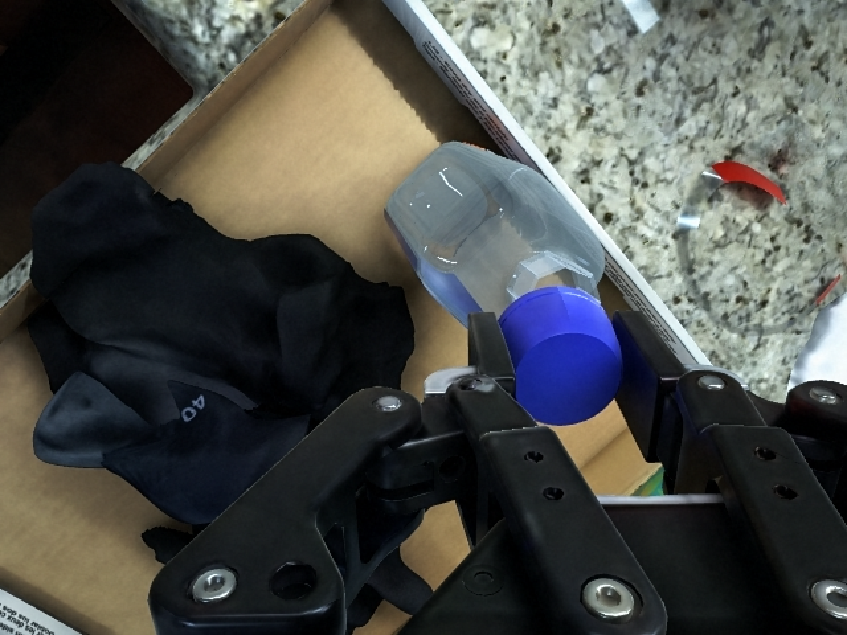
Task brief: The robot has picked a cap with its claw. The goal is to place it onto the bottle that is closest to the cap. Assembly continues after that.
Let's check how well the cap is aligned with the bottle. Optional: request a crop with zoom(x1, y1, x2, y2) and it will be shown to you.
zoom(360, 160, 660, 460)
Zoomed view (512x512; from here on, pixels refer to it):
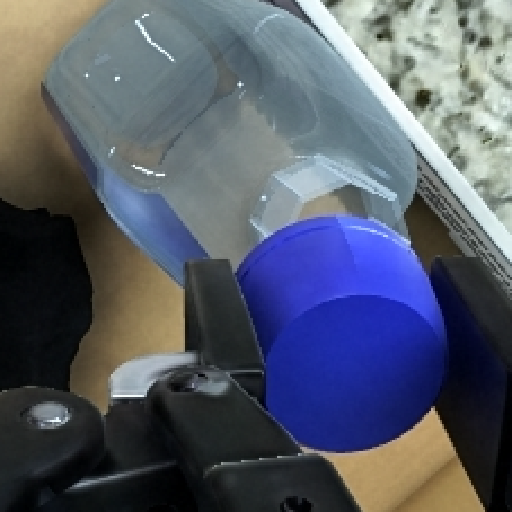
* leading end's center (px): [324, 307]
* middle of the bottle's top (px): [344, 244]
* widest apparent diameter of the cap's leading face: 207 px
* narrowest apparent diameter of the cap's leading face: 177 px
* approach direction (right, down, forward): [-0.17, -0.32, 0.93]
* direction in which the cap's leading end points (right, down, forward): [-0.01, -0.41, 0.91]
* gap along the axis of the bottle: 31.0 mm
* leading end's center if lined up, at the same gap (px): [416, 302]
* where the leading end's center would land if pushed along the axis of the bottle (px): [264, 247]
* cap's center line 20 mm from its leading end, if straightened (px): [374, 357]

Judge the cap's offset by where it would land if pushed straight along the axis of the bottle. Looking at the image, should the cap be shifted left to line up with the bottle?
No

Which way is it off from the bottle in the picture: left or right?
Left

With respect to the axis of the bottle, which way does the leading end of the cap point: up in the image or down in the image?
up

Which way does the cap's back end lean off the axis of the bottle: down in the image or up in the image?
down

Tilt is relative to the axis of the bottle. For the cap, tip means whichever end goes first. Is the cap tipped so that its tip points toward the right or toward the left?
Its tip points toward the right.
